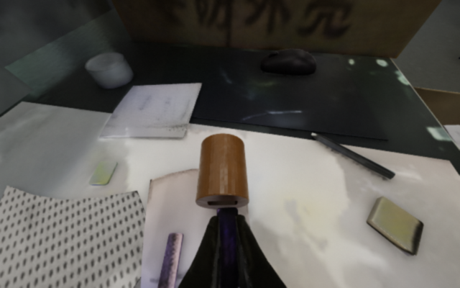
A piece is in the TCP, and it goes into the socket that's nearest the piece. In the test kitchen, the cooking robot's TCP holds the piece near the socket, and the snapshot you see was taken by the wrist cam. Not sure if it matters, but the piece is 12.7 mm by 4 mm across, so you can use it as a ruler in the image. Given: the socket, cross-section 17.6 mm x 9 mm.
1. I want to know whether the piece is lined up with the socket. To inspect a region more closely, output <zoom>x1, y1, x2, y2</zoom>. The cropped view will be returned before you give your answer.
<zoom>140, 128, 300, 288</zoom>
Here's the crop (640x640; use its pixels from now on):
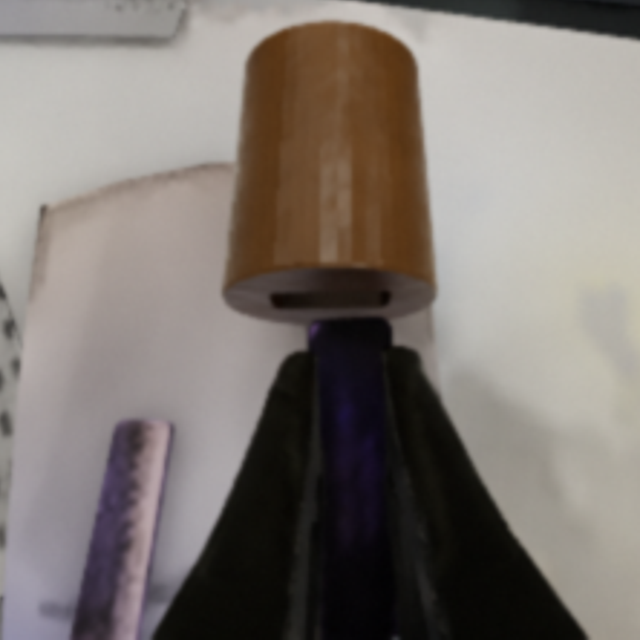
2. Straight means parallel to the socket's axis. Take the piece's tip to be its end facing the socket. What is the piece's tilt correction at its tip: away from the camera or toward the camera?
The tip needs 16° away from the camera.
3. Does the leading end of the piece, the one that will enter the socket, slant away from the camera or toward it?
toward
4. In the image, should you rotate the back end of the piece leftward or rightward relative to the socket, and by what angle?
Leftward, 2°
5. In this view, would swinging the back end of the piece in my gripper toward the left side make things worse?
No
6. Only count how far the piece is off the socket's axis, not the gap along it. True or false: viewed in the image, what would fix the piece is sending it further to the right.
False
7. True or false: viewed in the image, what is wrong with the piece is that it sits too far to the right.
True
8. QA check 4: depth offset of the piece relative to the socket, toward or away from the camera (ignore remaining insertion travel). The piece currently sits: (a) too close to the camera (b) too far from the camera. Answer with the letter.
b
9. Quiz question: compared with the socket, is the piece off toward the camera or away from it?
Away from it
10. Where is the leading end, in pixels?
(349, 317)
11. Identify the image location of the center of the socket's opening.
(330, 300)
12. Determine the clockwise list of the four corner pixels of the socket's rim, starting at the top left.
(267, 292), (392, 290), (388, 307), (273, 309)
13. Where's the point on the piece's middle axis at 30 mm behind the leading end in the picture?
(356, 556)
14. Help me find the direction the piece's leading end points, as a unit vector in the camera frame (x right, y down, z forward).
[-0.04, -0.94, 0.34]
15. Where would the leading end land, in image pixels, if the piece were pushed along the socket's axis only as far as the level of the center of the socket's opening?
(348, 306)
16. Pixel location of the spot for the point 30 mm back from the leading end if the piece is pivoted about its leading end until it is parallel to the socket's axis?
(351, 572)
